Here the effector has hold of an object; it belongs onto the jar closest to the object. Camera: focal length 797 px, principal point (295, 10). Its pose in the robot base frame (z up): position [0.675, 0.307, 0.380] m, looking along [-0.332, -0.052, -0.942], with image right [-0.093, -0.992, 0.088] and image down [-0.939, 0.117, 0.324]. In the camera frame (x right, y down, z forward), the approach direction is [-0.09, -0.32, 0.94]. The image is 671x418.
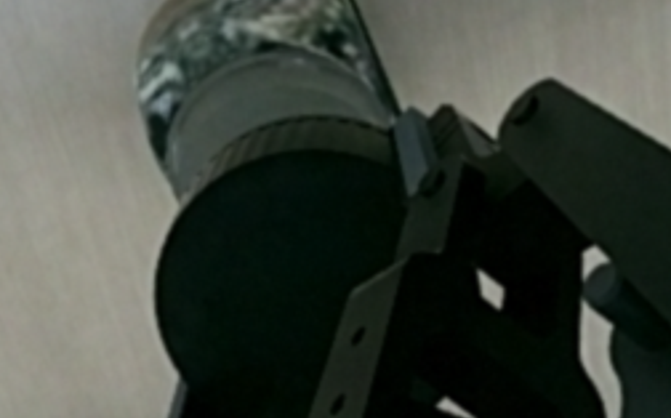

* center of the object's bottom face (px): (320, 255)
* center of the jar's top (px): (284, 184)
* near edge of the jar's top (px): (267, 87)
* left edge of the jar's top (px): (177, 203)
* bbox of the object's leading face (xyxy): [175, 113, 470, 386]
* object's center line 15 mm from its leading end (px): (317, 293)
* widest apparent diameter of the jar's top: 214 px
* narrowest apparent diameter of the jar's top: 185 px
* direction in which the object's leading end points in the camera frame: [0.07, -0.19, 0.98]
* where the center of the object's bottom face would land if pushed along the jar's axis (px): (304, 169)
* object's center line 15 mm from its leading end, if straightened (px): (329, 302)

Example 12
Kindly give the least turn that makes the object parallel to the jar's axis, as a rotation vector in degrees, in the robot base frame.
[8, -9, 0]

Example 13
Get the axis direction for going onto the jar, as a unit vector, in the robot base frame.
[0.00, 0.00, -1.00]

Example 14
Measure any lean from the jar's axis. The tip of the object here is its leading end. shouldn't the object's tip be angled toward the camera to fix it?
yes

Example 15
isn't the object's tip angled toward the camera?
no

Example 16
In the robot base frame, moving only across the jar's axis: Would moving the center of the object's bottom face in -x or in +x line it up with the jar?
-x

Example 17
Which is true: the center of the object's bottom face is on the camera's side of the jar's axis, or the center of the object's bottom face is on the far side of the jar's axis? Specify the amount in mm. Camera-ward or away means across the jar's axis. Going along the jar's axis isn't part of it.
camera's side, 3.2 mm

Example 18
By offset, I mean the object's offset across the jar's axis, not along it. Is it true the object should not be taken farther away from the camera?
No

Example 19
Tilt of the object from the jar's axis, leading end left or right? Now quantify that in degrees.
right, 7.6°

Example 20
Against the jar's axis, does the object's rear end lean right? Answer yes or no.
no
